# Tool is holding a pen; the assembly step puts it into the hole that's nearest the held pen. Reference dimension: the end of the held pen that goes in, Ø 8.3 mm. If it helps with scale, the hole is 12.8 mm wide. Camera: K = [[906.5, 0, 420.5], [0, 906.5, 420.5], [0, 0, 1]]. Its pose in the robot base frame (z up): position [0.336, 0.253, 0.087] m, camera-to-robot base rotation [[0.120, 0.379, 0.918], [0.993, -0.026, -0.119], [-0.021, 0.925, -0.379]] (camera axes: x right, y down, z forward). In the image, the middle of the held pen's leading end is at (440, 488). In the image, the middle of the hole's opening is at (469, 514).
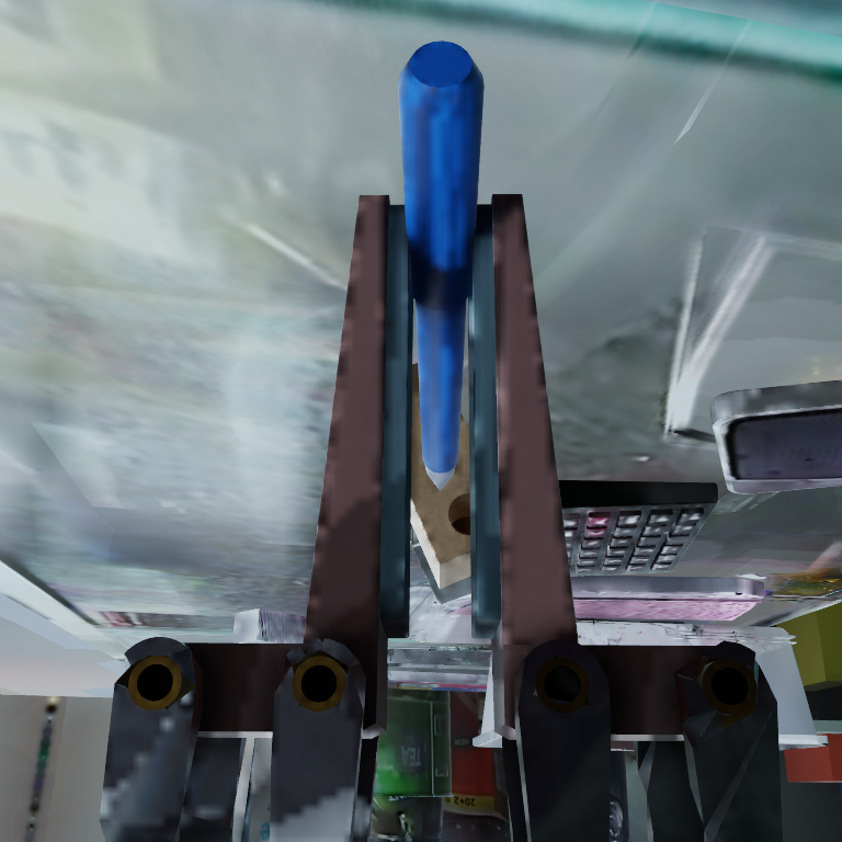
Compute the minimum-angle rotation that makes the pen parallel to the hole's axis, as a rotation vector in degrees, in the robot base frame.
[0, 2, 0]
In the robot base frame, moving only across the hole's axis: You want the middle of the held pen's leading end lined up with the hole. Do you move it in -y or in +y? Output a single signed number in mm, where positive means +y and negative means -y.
8.5
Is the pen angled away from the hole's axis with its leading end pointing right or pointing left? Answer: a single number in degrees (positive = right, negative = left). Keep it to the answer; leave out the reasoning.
0
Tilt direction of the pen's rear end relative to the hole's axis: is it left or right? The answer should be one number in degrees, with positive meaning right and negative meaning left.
0
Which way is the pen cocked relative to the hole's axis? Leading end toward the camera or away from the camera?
Toward
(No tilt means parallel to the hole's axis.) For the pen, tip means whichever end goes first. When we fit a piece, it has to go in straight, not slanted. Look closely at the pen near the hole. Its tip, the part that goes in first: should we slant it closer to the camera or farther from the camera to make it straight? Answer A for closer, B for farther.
B
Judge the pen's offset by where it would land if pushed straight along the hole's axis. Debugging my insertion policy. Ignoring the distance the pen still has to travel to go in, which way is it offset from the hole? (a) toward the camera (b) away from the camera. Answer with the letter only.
a
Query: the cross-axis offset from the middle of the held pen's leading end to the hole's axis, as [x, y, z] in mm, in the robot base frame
[0.8, 8.5, -5.0]
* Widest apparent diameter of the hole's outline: 44 px
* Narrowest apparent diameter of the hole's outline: 42 px
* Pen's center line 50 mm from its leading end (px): (440, 404)
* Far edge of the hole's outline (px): (470, 493)
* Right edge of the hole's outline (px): (491, 515)
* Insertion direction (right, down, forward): [0.02, 0.38, 0.93]
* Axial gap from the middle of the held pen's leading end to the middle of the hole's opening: 38.9 mm
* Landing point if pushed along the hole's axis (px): (440, 529)
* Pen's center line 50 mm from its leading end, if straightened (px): (440, 411)
